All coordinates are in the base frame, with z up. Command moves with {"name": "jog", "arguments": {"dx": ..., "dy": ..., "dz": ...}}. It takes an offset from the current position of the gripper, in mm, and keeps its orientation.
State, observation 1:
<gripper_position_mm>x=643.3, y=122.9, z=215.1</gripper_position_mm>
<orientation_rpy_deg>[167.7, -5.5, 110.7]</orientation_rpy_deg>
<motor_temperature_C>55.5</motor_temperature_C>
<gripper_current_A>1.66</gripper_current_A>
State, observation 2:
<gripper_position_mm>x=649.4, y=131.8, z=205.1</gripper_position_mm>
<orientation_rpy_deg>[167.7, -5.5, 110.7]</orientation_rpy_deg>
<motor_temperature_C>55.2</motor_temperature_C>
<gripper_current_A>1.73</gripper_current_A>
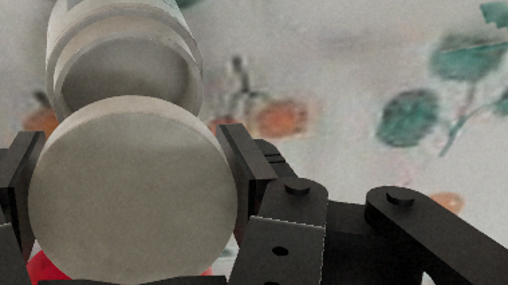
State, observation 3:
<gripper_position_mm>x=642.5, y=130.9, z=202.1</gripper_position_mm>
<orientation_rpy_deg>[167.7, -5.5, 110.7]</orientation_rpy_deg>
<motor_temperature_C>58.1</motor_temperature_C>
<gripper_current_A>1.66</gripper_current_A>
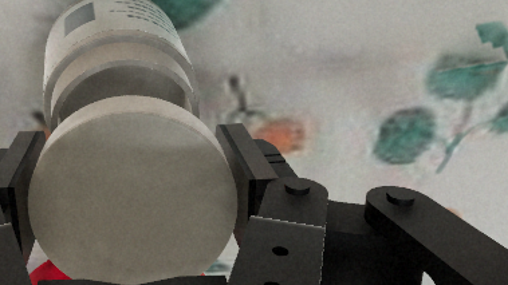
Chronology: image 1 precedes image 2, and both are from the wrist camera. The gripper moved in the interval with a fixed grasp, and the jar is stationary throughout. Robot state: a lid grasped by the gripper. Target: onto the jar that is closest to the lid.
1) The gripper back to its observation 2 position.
{"name": "jog", "arguments": {"dx": 6.9, "dy": 0.9, "dz": 3.0}}
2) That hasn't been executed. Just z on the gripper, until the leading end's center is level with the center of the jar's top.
{"name": "jog", "arguments": {"dx": 0.0, "dy": 0.0, "dz": -19.0}}
